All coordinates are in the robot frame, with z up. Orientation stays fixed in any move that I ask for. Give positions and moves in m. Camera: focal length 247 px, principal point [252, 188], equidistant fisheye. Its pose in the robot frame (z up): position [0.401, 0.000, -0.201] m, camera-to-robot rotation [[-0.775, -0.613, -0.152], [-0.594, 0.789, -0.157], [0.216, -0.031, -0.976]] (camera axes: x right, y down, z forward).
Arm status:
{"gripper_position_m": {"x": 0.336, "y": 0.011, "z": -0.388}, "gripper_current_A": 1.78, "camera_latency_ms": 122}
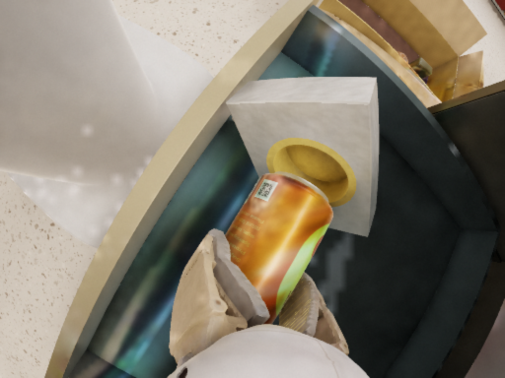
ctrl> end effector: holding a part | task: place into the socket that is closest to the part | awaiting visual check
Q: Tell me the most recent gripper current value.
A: 1.78 A

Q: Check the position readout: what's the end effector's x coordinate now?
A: 0.336
